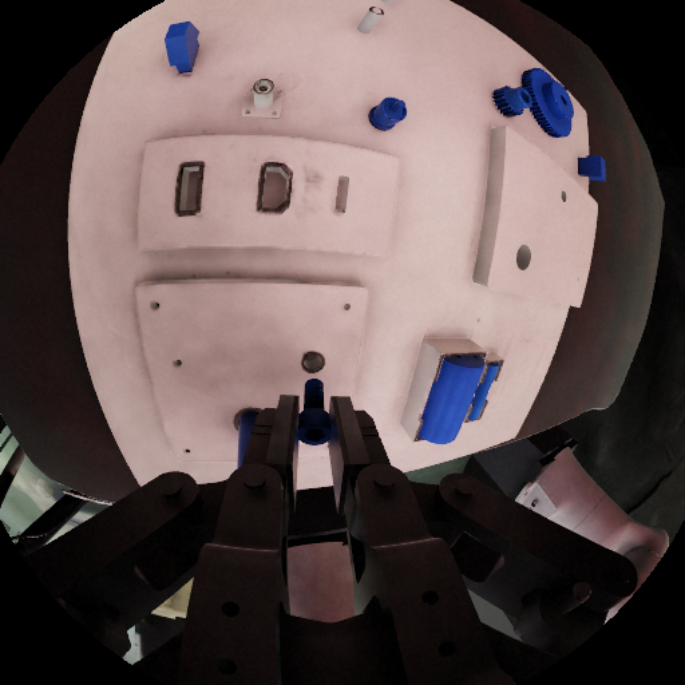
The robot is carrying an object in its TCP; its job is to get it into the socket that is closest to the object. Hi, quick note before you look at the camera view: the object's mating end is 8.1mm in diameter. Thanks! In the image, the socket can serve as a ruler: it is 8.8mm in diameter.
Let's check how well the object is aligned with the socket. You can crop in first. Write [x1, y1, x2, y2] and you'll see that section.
[240, 320, 380, 460]
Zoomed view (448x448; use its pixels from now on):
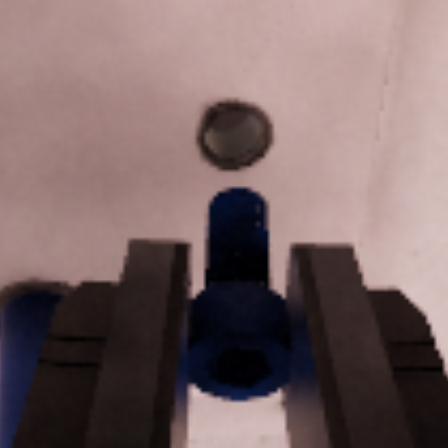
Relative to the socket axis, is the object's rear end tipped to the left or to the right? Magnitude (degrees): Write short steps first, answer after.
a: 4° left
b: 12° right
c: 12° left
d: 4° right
Leading end at [237, 208]
20 mm back along its center line: [238, 316]
If it were straight, that would be at [268, 300]
The difference has a component of 34.5 px to the left
At about 8.52 px/mm, that's 34.5 / 8.52 = 4.0 mm
Its rear end leans asin(4.0 / 20) = 12° that way, so its leading end points to the right
=> c
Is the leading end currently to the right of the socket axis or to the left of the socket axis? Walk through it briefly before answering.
Leading end at [237, 208], socket at [233, 135]
Gap along the axis ≈ 20.3 mm
Pushed straight in, it lands at [214, 138]
Its miss has a component of 18.8 px to the left
Scale that way ≈ 6.38 px/mm
Offset = 18.8 / 6.38 = 2.9 mm
=> Left
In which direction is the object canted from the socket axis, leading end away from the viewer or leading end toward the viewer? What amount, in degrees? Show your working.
If it were straight, the object would be seen about 35° from end-on
It's seen about 40° from end-on
Its rear end leans 40 - 35 = 5° away from the viewer, so its leading end points toward the viewer
=> Toward, 5°
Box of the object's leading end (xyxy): [207, 184, 267, 230]
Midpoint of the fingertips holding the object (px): [240, 345]
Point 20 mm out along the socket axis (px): [259, 204]
